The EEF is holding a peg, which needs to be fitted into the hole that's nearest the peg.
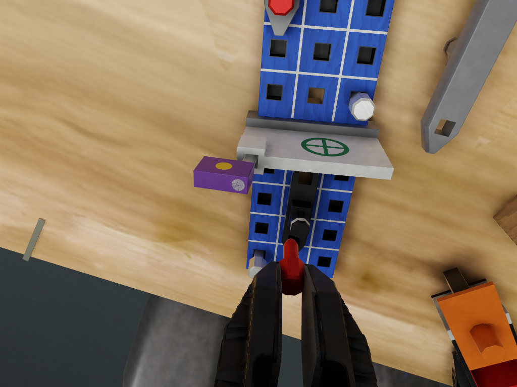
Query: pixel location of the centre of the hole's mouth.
(305, 178)
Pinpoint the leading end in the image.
(290, 241)
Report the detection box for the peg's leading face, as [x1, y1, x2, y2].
[284, 237, 296, 246]
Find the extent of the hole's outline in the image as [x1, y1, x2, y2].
[297, 171, 313, 185]
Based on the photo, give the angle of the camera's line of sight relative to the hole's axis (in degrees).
27°
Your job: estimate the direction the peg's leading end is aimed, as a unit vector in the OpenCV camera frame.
[0.06, -0.54, 0.84]
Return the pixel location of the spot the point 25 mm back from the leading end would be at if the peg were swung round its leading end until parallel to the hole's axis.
(290, 280)
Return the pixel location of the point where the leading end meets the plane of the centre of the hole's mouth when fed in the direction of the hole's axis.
(290, 185)
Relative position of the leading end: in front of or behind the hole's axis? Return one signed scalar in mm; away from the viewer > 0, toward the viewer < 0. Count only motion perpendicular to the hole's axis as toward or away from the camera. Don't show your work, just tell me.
+3.9
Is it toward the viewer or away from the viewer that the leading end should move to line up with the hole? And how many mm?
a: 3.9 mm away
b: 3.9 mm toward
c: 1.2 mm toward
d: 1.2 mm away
b
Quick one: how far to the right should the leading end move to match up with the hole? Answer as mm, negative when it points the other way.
+8.4
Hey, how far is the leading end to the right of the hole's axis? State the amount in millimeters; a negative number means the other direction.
-8.4
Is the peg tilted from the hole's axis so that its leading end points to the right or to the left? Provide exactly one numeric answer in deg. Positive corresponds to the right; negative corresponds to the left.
0
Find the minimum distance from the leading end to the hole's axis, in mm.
9.2 mm
